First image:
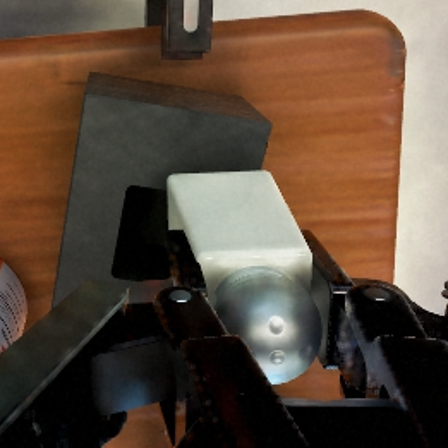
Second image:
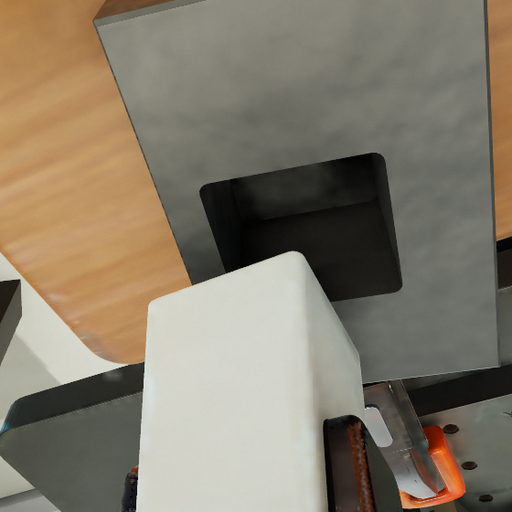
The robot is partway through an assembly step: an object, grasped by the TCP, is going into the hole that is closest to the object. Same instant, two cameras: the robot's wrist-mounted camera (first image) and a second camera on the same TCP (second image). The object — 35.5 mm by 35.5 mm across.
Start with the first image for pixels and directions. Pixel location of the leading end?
(218, 219)

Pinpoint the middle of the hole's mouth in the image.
(168, 239)

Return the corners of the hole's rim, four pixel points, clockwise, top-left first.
(127, 184), (230, 200), (208, 292), (110, 277)

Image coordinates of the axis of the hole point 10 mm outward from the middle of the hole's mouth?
(171, 251)

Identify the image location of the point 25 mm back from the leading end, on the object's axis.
(231, 250)

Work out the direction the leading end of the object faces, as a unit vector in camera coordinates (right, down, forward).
[0.03, -0.25, 0.97]

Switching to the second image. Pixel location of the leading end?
(255, 328)

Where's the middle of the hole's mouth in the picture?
(304, 240)

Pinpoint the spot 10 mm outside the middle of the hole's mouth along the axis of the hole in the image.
(308, 272)

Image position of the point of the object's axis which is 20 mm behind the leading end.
(257, 407)

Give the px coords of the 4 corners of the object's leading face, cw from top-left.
(144, 299), (299, 244), (361, 355), (220, 397)

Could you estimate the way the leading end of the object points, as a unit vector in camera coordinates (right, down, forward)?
[0.03, -0.54, 0.84]

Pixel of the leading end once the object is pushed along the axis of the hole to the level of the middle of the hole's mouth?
(255, 298)

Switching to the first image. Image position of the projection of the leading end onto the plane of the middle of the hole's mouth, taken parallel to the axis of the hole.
(214, 209)

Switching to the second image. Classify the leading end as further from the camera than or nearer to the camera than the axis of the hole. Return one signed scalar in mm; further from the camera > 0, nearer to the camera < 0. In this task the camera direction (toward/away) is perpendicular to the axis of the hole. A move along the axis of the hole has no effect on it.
16.6

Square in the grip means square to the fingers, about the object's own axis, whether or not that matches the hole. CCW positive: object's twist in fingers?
+2°

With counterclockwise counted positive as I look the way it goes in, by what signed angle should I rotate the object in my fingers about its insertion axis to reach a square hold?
-2°

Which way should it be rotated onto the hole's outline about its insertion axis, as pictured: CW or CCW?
CW

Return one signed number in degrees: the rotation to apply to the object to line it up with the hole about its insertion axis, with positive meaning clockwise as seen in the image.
12

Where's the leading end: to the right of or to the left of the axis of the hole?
left

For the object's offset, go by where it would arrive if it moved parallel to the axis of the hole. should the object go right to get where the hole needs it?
yes

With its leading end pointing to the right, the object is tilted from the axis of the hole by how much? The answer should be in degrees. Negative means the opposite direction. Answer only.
-1

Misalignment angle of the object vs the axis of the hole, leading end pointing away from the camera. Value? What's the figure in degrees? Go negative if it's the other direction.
-1

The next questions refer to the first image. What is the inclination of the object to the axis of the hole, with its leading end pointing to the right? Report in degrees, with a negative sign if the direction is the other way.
1
